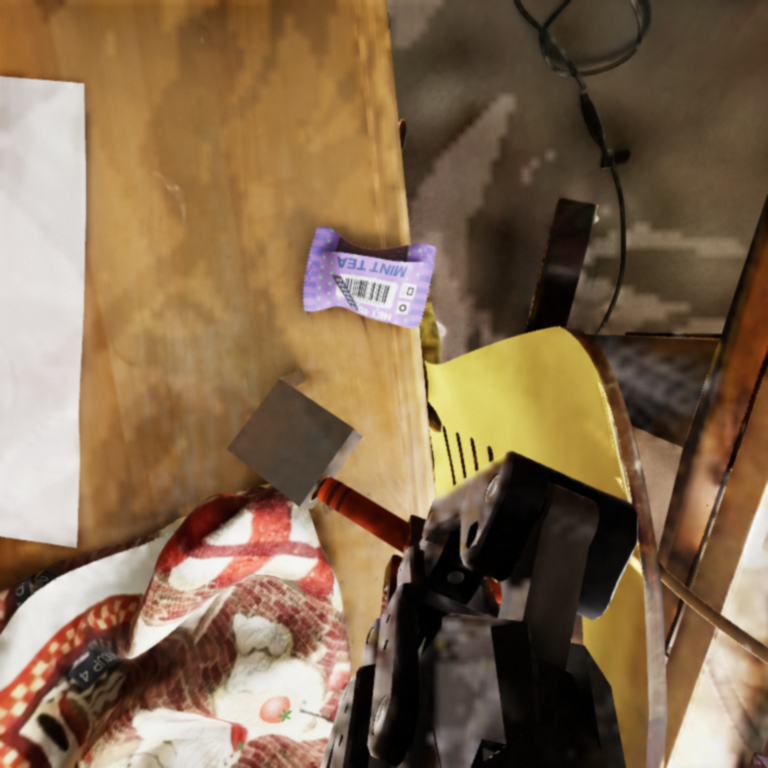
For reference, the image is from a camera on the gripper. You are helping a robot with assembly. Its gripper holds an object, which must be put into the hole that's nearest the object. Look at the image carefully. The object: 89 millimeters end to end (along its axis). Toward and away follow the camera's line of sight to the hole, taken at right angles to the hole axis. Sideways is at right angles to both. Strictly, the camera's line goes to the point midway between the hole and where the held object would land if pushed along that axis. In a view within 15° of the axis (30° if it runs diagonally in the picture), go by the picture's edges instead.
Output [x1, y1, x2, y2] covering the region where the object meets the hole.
[290, 430, 410, 550]
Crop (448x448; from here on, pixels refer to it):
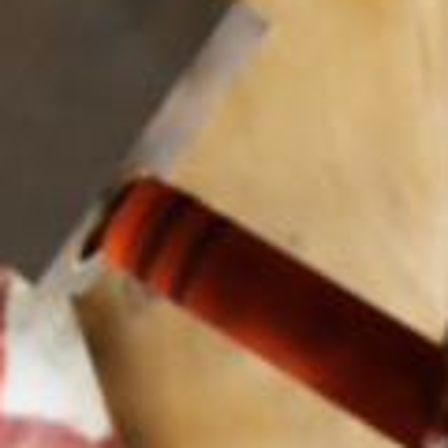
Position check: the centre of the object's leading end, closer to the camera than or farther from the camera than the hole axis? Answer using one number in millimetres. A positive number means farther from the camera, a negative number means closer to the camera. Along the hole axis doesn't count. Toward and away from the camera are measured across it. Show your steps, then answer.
Leading end at (125, 213), hole at (110, 219)
Gap along the axis ≈ 2.9 mm
Pushed straight in, it lands at (107, 200)
Its miss has a component of 14.6 px closer to the camera
Scale that way ≈ 2.77 px/mm
Offset = 14.6 / 2.77 = 5.3 mm
So: -5.3
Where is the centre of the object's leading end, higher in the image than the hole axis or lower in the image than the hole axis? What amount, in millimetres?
1.6 mm higher
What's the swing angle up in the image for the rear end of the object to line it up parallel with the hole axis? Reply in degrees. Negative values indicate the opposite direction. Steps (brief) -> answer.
Leading end at (125, 213)
30 mm back along its center line: (332, 341)
If it were straight, that would be at (320, 361)
The difference has a component of 23.6 px up in the image
At about 8.97 px/mm, that's 23.6 / 8.97 = 2.6 mm
Its rear end leans asin(2.6 / 30) = 5° that way, so its leading end points down in the image
So: -5
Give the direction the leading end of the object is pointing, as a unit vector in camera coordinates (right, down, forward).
[-0.85, -0.41, 0.34]
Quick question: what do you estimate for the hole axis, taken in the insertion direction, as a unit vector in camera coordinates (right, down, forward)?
[-0.80, -0.49, 0.35]
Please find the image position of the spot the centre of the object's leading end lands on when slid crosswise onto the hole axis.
(128, 233)
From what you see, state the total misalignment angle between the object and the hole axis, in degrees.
5
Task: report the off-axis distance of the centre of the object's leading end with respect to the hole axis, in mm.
5.5
